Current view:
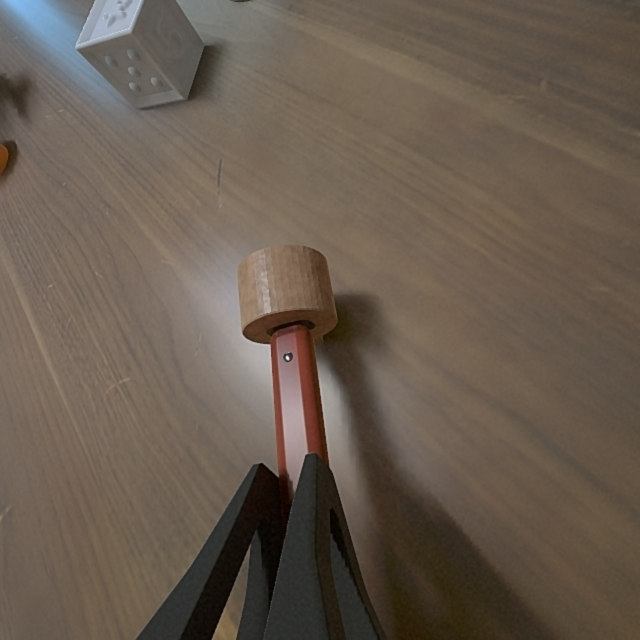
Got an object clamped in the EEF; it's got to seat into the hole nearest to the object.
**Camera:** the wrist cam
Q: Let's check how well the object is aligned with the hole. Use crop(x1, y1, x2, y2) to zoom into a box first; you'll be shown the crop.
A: crop(200, 270, 420, 490)
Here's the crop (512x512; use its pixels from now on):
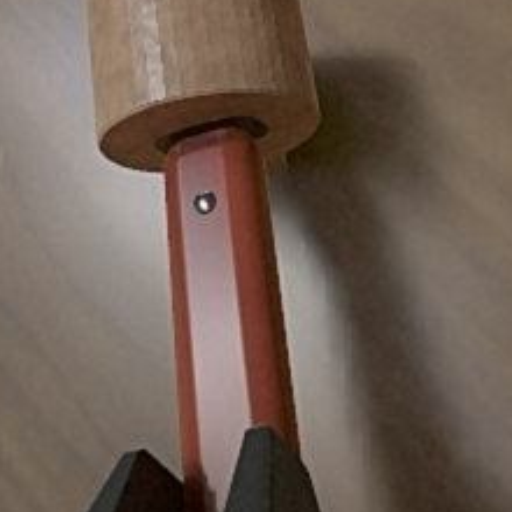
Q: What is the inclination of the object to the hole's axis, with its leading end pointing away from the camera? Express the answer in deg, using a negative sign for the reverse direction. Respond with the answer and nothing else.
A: 6
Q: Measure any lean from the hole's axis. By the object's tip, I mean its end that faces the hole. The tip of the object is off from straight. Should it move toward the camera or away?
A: toward
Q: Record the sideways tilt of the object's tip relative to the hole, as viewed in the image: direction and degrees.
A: Right, 2°
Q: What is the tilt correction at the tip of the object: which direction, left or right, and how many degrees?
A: Left, 2°
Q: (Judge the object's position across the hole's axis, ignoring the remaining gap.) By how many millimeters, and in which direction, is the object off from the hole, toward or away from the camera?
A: 2.3 mm toward the camera
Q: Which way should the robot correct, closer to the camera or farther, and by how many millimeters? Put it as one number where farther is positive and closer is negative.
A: +2.3 mm
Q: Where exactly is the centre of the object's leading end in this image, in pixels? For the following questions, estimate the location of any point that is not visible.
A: (211, 138)
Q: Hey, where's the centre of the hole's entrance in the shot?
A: (210, 137)
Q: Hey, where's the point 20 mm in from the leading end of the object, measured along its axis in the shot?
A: (222, 246)
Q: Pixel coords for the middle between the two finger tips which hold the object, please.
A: (215, 456)
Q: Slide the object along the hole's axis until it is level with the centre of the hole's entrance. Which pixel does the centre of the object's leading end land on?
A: (211, 132)
